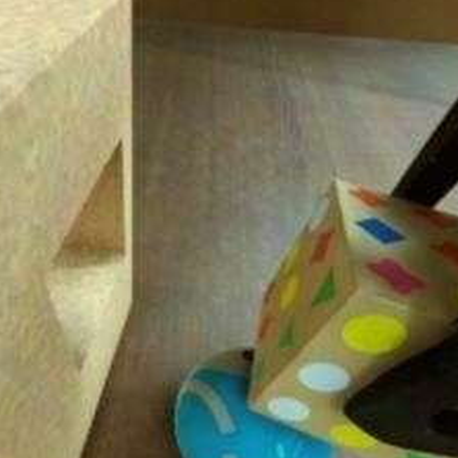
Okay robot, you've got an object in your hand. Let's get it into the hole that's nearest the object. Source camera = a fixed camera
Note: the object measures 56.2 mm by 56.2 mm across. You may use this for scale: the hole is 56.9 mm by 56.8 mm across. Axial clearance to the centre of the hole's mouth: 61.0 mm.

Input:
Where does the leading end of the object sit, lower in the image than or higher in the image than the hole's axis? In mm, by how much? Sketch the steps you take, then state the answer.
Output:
Leading end at (289, 292), hole at (99, 262)
Gap along the axis ≈ 61.0 mm
Pushed straight in, it lands at (104, 251)
Its miss has a component of 11.4 px up in the image
Scale that way ≈ 3.01 px/mm
Offset = 11.4 / 3.01 = 3.8 mm
=> higher, 3.8 mm
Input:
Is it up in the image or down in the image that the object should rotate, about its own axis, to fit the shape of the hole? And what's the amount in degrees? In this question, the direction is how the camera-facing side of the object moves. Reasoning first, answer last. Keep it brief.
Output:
Across its leading end, its midline runs from (254, 342) to (340, 218)
Matched to the hole, that would run from (256, 331) to (340, 231)
So it's rolled about 11° up in the image
=> down, 11°
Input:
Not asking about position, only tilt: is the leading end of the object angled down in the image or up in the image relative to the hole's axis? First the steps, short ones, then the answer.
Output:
Leading end at (289, 292)
30 mm back along its center line: (386, 327)
If it were straight, that would be at (389, 314)
The difference has a component of 13.8 px down in the image
At about 3.3 px/mm, that's 13.8 / 3.3 = 4.2 mm
Its back end leans asin(4.2 / 30) = 8° that way, so its leading end points up in the image
=> up
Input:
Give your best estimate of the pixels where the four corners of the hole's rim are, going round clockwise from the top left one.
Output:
(122, 134), (125, 255), (79, 374), (43, 277)
